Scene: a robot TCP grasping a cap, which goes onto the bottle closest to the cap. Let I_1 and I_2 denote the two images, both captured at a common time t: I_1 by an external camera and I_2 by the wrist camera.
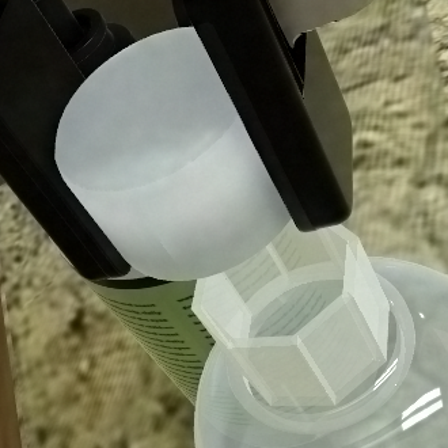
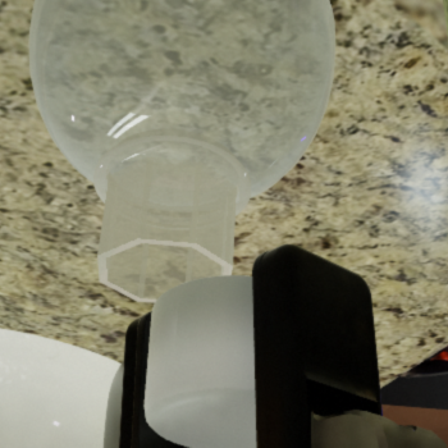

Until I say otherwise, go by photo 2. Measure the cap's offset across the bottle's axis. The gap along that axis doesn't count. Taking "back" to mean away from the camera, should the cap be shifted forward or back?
forward
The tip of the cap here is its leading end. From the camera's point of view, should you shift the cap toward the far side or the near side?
The near side
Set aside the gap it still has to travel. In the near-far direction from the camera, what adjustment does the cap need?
Move it nearer the camera.
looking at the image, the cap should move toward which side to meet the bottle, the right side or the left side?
the left side
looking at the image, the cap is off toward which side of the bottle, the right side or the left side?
the right side
